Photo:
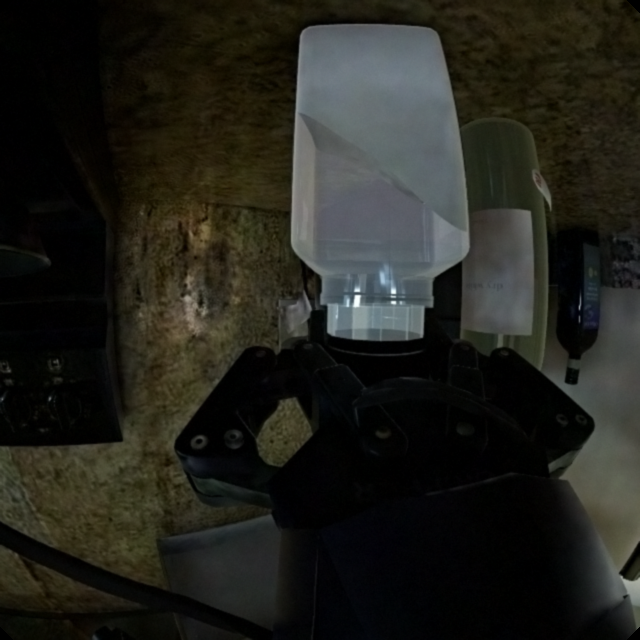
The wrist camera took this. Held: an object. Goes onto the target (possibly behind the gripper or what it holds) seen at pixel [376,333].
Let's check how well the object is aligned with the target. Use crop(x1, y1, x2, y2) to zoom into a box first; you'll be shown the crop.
crop(290, 270, 480, 460)
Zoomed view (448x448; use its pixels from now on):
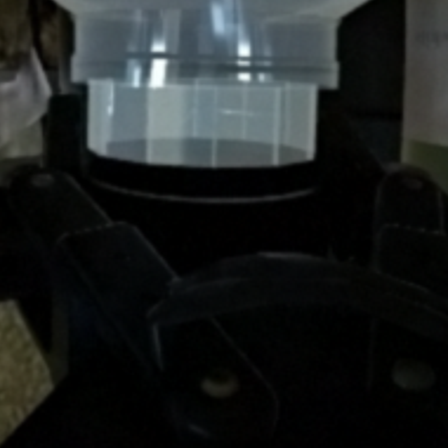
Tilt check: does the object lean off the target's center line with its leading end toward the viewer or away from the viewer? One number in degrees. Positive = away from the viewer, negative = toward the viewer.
-3
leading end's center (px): (205, 170)
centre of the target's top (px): (202, 150)
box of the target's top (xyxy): [90, 137, 316, 167]
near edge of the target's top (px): (201, 167)
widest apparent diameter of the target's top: 226 px
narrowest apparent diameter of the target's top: 30 px
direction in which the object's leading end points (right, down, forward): [0.00, -0.99, -0.14]
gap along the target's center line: 4.4 mm
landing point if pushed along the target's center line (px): (206, 149)
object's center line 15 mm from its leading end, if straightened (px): (202, 238)
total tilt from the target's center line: 3°
